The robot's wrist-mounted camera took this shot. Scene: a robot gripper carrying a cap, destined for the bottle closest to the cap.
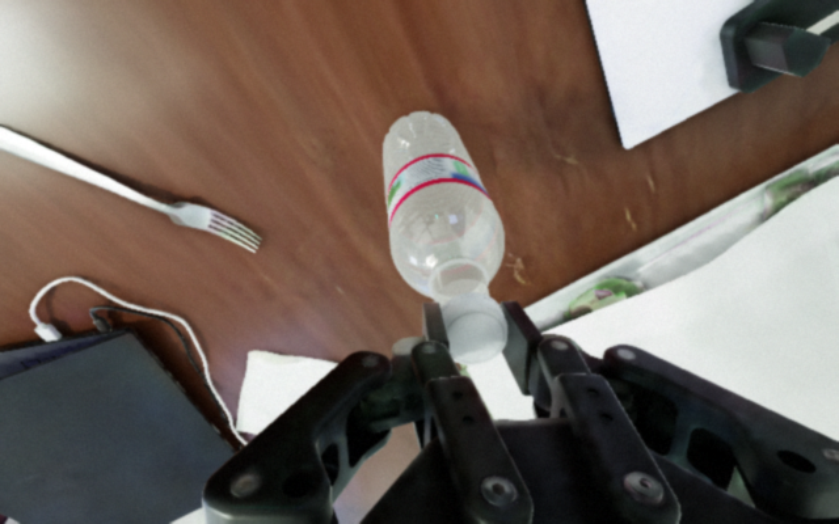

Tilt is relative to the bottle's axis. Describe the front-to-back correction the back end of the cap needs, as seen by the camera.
Leaning away from the camera
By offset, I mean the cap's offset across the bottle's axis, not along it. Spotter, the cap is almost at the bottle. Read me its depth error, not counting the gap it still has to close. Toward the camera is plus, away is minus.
+2 mm
